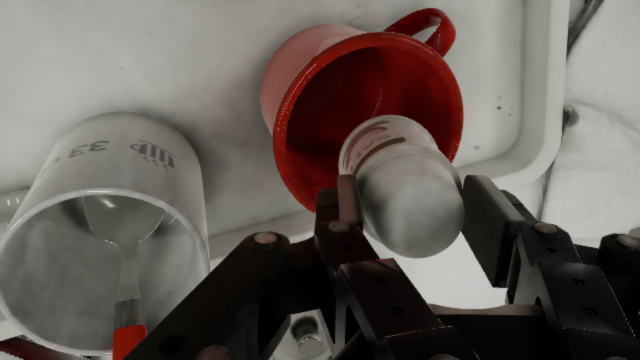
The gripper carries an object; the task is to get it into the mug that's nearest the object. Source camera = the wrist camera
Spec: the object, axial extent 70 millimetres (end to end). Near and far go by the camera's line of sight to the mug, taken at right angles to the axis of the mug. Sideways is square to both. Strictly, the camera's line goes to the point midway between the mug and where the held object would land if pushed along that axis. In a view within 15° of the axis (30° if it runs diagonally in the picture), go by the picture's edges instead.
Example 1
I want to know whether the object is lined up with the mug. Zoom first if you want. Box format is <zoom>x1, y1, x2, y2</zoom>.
<zoom>140, 0, 490, 350</zoom>
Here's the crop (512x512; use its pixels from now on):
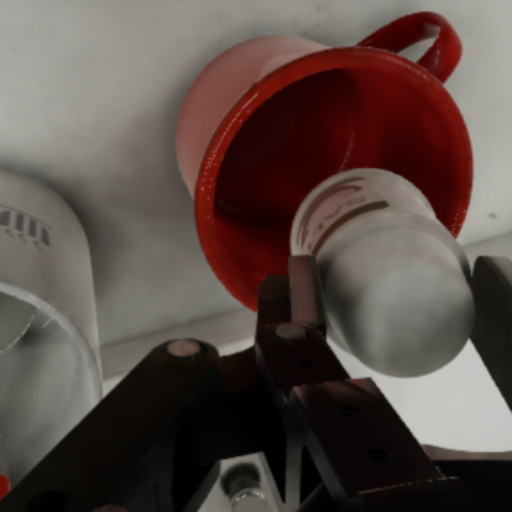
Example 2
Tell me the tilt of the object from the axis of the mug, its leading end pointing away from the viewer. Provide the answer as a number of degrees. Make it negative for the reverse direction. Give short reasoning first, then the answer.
Leading end at (363, 241)
50 mm back along its center line: (393, 292)
If it were straight, that would be at (443, 317)
The difference has a component of 47.6 px toward the viewer
At about 3.27 px/mm, that's 47.6 / 3.27 = 14.6 mm
Its tail end leans asin(14.6 / 50) = 17° that way, so its leading end points away from the viewer
Answer: +17
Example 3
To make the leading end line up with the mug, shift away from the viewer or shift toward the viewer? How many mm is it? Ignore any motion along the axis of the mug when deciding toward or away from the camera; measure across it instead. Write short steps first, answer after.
Leading end at (363, 241), mug at (342, 202)
Gap along the axis ≈ 7.7 mm
Pushed straight in, it lands at (354, 232)
Its miss has a component of 29.1 px away from the viewer
Scale that way ≈ 2.76 px/mm
Offset = 29.1 / 2.76 = 10.5 mm
Answer: toward, 10.5 mm
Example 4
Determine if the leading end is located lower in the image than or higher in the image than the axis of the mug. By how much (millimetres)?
lower, 4.4 mm
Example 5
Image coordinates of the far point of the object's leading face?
(414, 289)
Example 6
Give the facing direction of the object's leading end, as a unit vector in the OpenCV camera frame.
[-0.01, -0.27, 0.96]
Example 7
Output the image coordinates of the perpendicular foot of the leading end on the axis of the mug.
(351, 210)
